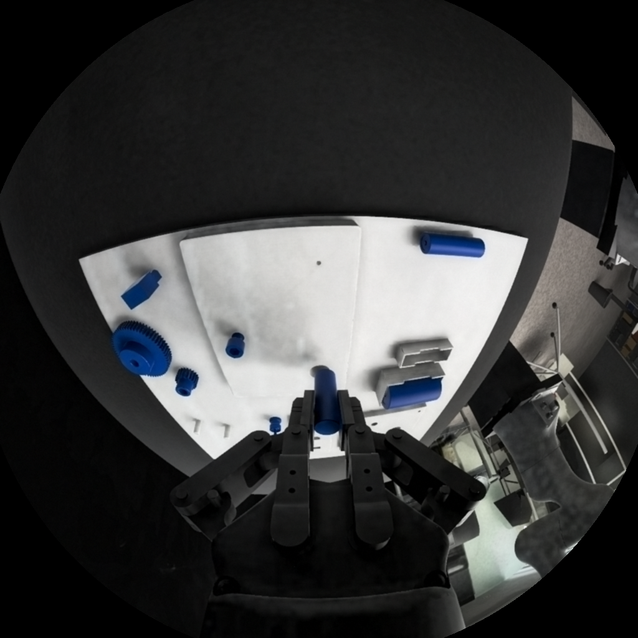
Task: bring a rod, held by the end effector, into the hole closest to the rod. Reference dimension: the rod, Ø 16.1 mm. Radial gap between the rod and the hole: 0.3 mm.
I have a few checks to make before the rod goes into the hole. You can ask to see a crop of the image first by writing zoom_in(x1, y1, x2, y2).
zoom_in(260, 320, 390, 450)
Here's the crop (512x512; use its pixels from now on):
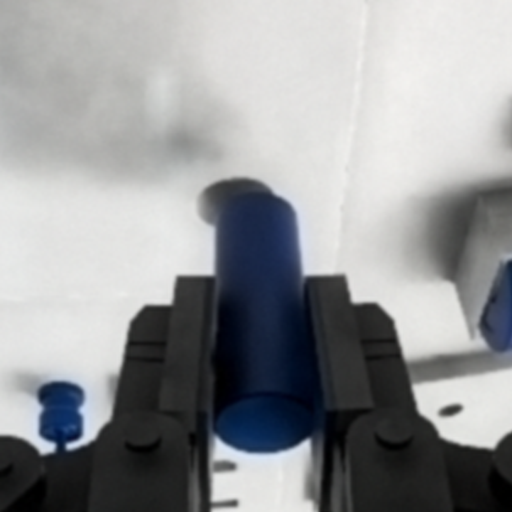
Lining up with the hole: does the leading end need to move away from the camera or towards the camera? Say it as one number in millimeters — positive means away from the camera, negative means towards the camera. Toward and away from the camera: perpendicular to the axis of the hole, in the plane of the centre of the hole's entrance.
10.3
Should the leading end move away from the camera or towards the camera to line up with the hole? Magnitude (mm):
Away, 10.3 mm
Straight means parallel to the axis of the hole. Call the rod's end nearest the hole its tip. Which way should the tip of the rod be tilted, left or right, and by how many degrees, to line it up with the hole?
Left, 4 degrees
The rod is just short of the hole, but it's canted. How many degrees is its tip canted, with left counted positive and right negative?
-4°
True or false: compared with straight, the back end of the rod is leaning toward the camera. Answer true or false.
true
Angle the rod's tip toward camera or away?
toward
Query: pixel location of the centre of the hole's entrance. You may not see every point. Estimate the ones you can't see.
(234, 204)
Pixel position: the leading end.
(256, 222)
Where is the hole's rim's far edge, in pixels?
(238, 228)
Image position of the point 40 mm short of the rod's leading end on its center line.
(262, 381)
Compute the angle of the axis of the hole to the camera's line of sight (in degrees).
51 degrees
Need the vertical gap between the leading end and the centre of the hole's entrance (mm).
13.6 mm
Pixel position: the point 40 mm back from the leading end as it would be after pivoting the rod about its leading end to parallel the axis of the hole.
(284, 405)
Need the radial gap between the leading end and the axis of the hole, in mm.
11.0 mm
